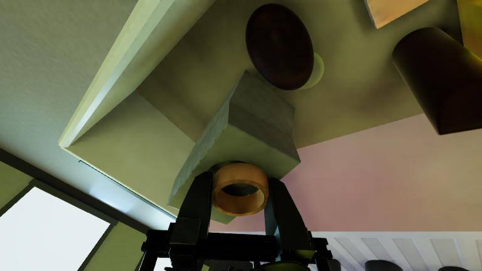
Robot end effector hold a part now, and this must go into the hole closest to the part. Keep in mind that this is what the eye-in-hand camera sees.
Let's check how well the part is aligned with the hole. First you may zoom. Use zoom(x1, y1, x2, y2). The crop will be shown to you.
zoom(160, 100, 300, 240)
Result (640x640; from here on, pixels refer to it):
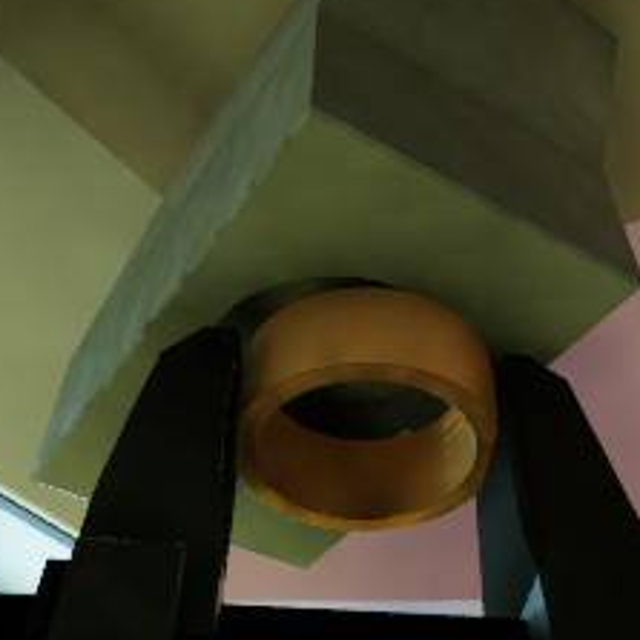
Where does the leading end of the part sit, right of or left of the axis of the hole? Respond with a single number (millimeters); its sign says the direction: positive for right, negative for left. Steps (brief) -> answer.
Leading end at (365, 376), hole at (334, 367)
Gap along the axis ≈ 1.9 mm
Pushed straight in, it lands at (365, 367)
Its miss has a component of 31.5 px right
Scale that way ≈ 6.15 px/mm
Offset = 31.5 / 6.15 = 5.1 mm
Answer: 5.1
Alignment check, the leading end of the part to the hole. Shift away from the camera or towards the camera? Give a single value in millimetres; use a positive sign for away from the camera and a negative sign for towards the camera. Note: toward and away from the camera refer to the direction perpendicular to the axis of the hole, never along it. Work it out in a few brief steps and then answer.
Leading end at (365, 376), hole at (334, 367)
Gap along the axis ≈ 1.9 mm
Pushed straight in, it lands at (365, 367)
Its miss has a component of 0.9 px towards the camera
Scale that way ≈ 4.02 px/mm
Offset = 0.9 / 4.02 = 0.2 mm
Answer: 0.2
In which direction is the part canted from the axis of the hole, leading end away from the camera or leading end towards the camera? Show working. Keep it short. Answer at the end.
Leading end at (365, 376)
10 mm back along its center line: (366, 427)
If it were straight, that would be at (366, 428)
The difference has a component of 1.3 px towards the camera
At about 4.04 px/mm, that's 1.3 / 4.04 = 0.3 mm
Its tail end leans asin(0.3 / 10) = 2° that way, so its leading end points away from the camera
Answer: away
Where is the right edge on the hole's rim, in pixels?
(462, 368)
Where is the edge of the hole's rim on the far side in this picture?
(334, 444)
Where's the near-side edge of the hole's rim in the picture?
(333, 275)
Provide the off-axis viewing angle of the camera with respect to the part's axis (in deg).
49
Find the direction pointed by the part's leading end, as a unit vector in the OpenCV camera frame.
[-0.01, -0.58, 0.82]
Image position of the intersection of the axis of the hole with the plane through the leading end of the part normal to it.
(333, 377)
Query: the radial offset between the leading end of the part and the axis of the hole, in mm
5.1
